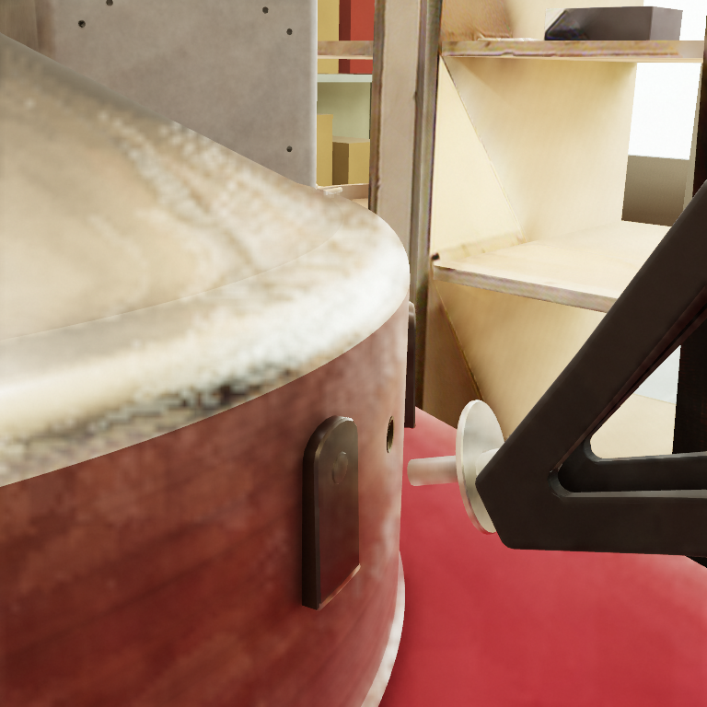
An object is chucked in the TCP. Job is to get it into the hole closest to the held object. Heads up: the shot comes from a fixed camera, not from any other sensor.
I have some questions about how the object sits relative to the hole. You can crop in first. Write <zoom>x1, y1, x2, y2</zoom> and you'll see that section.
<zoom>330, 360, 510, 540</zoom>
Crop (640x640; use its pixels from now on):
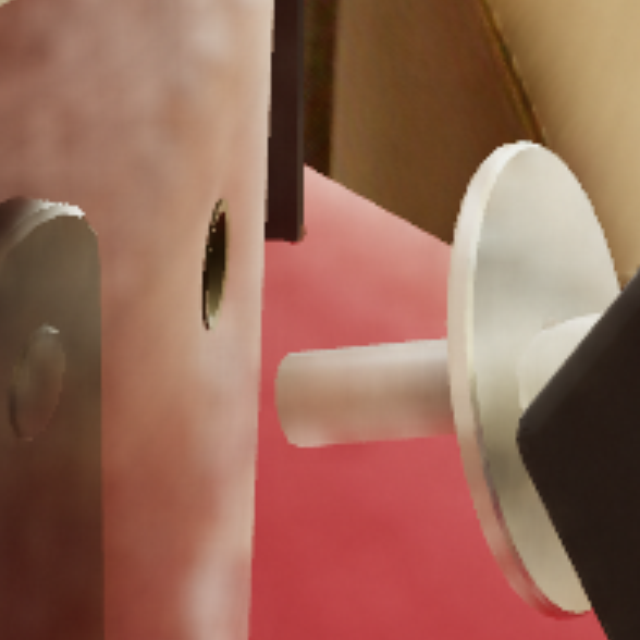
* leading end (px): (294, 400)
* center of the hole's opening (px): (220, 265)
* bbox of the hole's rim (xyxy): [210, 212, 229, 317]
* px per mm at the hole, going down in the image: 16.8
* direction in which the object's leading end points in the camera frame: [-0.88, 0.14, 0.45]
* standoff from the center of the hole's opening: 5.1 mm
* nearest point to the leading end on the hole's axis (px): (303, 273)
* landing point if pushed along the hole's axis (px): (211, 391)
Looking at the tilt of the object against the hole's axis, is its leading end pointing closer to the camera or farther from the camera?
farther
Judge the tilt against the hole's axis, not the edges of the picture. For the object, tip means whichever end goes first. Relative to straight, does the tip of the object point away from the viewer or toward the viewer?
away
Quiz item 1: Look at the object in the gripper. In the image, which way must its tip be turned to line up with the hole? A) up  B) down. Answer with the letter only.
A
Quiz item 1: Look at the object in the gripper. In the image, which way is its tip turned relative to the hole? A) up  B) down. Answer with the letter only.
B
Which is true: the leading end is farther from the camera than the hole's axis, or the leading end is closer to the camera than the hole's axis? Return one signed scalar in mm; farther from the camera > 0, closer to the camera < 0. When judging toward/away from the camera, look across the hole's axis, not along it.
1.6
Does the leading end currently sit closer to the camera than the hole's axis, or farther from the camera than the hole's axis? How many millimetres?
1.6 mm farther
